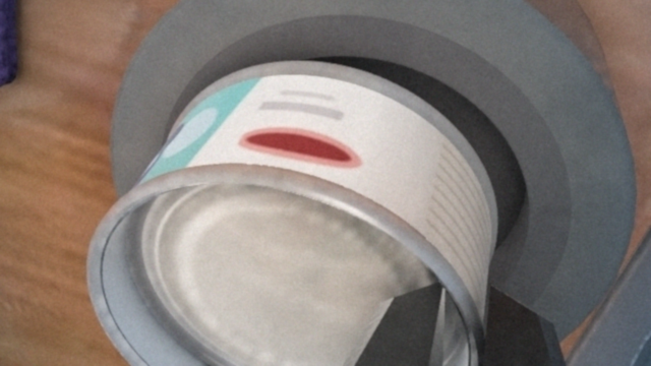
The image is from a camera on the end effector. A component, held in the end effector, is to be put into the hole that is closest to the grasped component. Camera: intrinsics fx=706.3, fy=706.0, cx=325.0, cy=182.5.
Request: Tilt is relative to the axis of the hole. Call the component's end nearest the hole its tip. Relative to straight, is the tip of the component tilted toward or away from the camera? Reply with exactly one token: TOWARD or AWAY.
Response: TOWARD
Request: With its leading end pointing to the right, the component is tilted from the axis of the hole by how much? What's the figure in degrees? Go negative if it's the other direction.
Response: 1
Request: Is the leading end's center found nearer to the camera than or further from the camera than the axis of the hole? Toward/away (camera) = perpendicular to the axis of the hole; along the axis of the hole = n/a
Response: Nearer
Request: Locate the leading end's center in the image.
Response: (324, 209)
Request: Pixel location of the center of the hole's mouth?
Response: (354, 213)
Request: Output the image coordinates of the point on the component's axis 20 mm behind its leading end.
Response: (296, 282)
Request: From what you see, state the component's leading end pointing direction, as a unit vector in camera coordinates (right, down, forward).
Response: [0.24, -0.61, 0.76]
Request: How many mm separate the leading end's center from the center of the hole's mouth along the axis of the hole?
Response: 3.8 mm
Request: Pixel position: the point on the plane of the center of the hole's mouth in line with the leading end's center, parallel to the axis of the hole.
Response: (328, 198)
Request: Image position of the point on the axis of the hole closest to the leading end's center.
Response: (350, 224)
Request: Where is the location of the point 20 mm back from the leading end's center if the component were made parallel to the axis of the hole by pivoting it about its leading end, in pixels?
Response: (300, 275)
